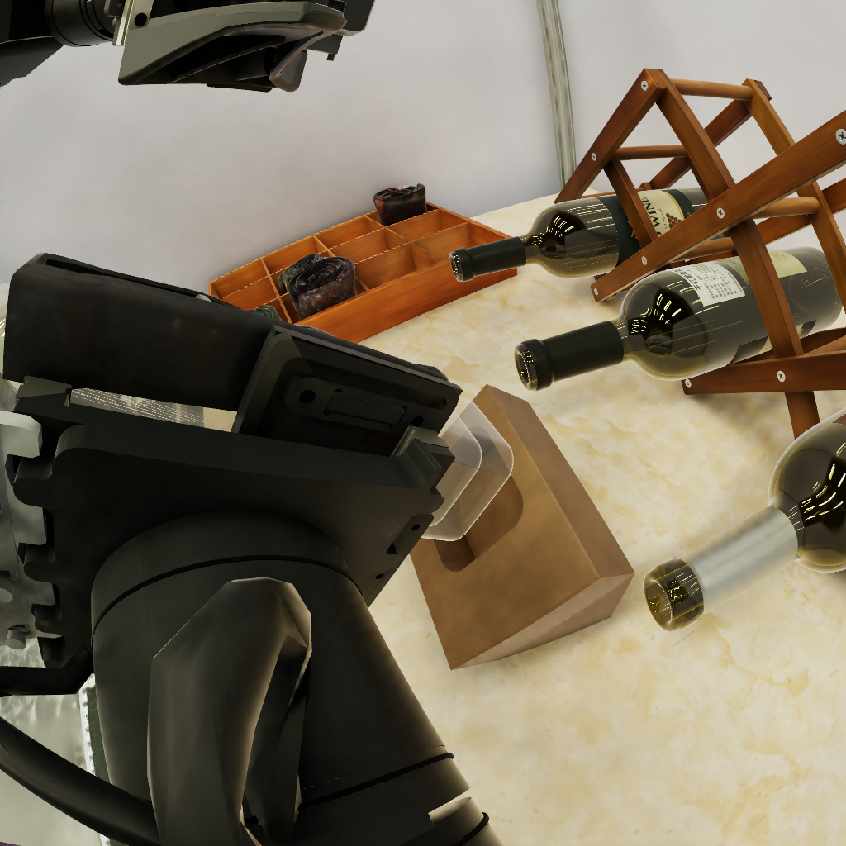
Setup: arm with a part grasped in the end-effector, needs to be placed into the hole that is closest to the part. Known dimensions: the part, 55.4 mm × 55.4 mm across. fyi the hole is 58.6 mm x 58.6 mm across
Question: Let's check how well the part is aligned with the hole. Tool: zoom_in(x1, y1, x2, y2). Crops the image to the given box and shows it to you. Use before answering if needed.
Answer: zoom_in(250, 270, 640, 660)
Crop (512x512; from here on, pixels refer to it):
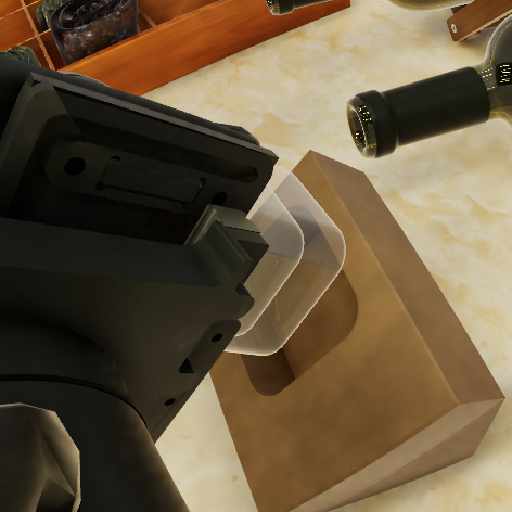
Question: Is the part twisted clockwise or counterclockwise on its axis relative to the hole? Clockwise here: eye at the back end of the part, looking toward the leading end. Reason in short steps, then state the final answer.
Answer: Across its leading end, its midline runs from (245, 313) to (320, 205)
Matched to the hole, that would run from (241, 304) to (326, 213)
So it's rolled about 10° counterclockwise
So: counterclockwise
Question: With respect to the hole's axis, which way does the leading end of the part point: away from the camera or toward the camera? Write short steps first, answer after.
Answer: If it were straight, the part would be seen about 46° from end-on
It's seen about 50° from end-on
Its back end leans 50 - 46 = 4° away from the camera, so its leading end points toward the camera
So: toward
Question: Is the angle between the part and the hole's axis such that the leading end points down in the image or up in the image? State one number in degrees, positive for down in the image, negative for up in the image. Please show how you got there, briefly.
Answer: Leading end at (281, 262)
10 mm back along its center line: (260, 257)
If it were straight, that would be at (261, 258)
The difference has a component of 0.8 px up in the image
At about 2.82 px/mm, that's 0.8 / 2.82 = 0.3 mm
Its back end leans asin(0.3 / 10) = 2° that way, so its leading end points down in the image
So: 2
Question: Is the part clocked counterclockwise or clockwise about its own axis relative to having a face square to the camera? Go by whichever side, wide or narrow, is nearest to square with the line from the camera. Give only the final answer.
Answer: clockwise
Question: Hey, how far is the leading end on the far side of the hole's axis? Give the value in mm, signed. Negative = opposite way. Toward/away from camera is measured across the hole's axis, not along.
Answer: -1.7
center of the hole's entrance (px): (281, 300)
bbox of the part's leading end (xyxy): [222, 167, 358, 363]
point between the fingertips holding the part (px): (18, 155)
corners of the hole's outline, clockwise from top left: (300, 192), (368, 317), (260, 407), (215, 286)
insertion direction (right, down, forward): [0.77, 0.22, 0.60]
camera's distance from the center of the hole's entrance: 21.3 cm
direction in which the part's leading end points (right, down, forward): [0.80, 0.25, 0.54]
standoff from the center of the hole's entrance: 5.3 mm
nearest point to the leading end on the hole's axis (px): (271, 299)
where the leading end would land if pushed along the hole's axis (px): (291, 264)
